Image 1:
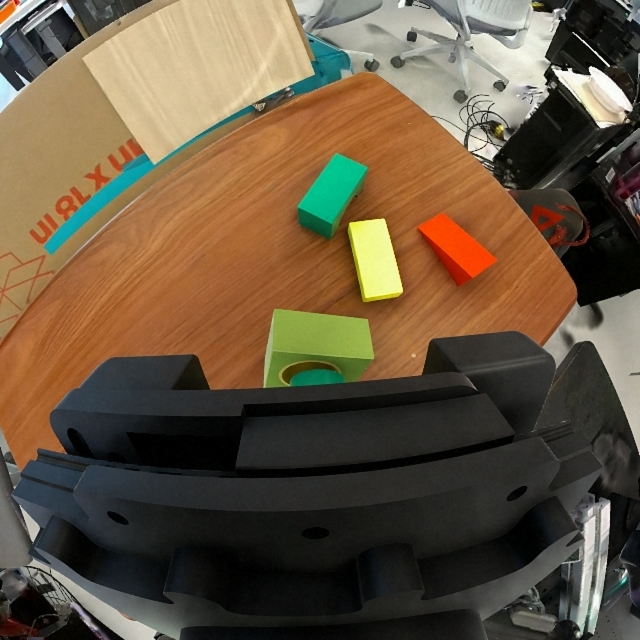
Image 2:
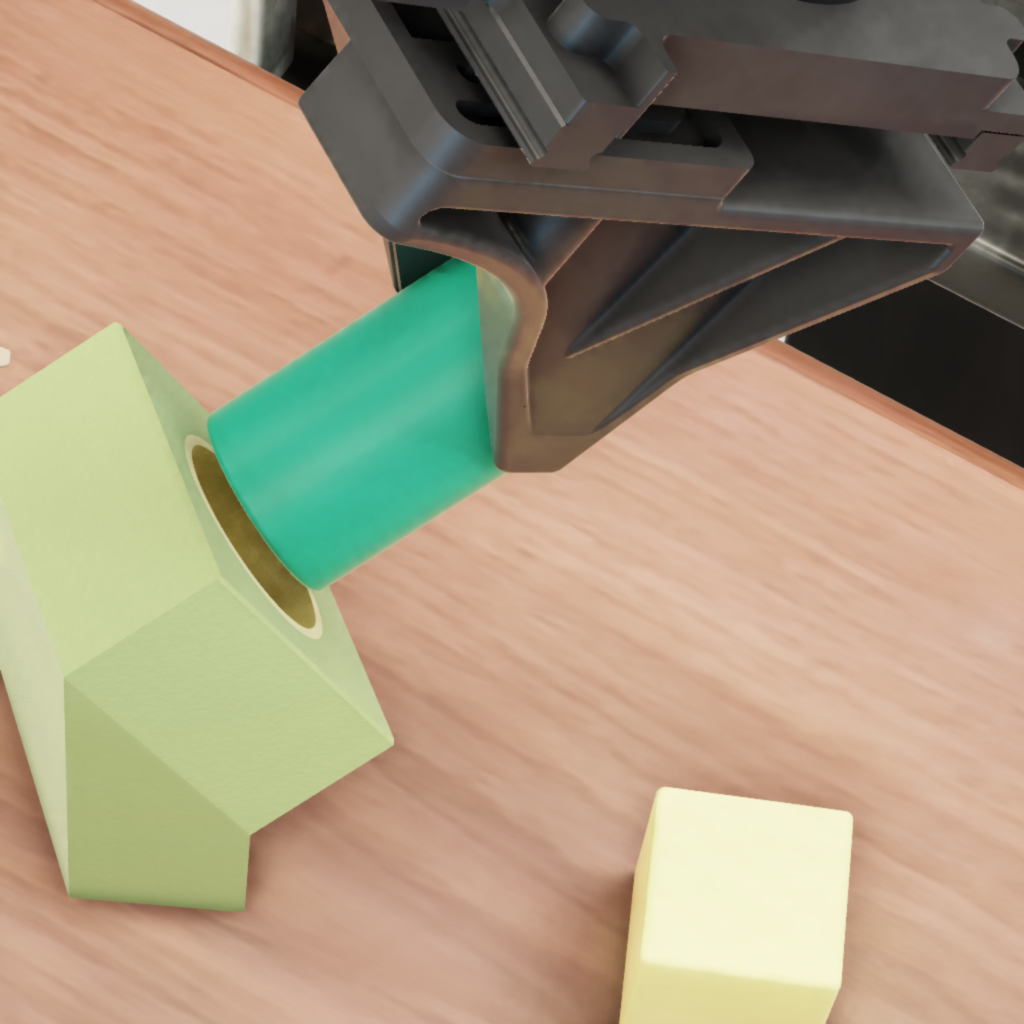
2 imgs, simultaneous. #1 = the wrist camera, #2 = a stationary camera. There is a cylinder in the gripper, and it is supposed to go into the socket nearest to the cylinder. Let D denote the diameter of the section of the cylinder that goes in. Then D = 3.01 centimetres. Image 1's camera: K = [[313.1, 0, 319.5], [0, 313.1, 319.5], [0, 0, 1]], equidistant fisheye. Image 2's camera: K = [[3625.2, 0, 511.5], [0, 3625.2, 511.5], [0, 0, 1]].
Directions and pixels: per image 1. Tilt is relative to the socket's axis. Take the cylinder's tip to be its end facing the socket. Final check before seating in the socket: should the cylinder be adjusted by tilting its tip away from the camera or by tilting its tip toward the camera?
It should be adjusted by tilting its tip 1.6° away from the camera.
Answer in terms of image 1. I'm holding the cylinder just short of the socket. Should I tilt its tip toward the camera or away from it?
Away from the camera.
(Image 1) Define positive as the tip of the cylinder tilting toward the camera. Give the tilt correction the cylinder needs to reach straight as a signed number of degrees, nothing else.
-1.6
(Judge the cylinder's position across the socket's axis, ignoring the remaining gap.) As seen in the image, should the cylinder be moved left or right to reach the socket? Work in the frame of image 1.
Left
